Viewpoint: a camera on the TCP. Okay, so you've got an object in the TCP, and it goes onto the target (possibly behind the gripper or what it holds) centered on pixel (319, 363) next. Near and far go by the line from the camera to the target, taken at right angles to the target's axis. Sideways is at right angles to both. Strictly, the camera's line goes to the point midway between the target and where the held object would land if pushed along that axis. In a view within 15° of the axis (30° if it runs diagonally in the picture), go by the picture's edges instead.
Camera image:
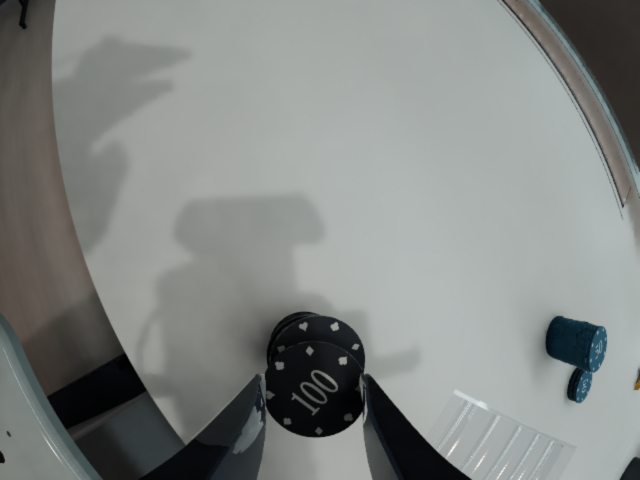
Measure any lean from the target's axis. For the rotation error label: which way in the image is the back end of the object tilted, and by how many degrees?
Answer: Left, 11°

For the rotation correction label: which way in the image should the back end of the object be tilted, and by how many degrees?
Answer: Right, 11°

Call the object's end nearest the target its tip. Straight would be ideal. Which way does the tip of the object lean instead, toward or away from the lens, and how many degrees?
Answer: Away from the lens, 8°

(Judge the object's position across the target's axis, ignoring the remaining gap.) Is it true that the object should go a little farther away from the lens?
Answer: No

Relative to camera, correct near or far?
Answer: Near
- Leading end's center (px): (314, 390)
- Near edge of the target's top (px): (294, 322)
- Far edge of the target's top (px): (342, 399)
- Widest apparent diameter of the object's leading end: 103 px
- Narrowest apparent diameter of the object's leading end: 92 px
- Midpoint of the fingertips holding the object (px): (314, 387)
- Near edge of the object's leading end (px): (288, 346)
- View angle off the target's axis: 20°
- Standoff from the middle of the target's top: 8.4 mm
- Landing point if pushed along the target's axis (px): (310, 383)
